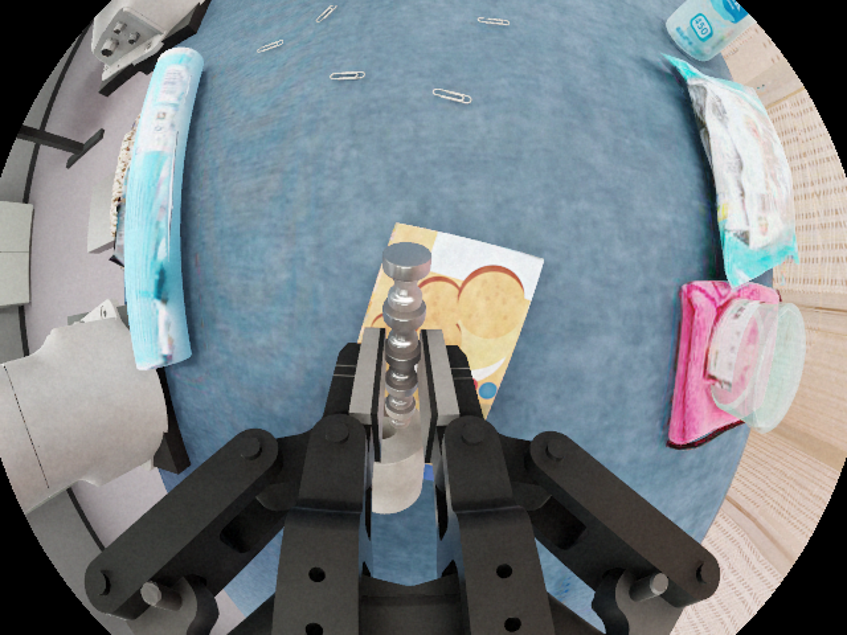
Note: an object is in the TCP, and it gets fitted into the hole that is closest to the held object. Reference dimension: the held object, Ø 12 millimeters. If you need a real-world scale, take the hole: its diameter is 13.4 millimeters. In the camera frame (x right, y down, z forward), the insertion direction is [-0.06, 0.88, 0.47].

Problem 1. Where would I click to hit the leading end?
[399, 421]

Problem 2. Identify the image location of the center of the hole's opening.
[382, 427]

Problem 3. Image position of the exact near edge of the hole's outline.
[382, 439]

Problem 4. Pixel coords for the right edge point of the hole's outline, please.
[397, 427]

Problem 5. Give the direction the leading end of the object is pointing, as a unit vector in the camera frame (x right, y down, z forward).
[-0.08, 0.74, 0.67]

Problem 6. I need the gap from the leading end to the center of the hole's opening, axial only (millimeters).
4 mm

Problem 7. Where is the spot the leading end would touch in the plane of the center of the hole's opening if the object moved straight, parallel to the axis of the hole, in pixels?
[399, 426]

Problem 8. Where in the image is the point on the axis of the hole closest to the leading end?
[381, 421]

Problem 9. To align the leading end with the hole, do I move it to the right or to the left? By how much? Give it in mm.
Left, 8 mm

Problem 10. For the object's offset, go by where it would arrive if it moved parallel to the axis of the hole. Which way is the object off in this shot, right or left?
It's off to the right.

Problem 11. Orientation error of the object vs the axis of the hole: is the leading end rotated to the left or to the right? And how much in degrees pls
Right, 0.1°

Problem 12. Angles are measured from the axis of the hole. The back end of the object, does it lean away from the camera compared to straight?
No
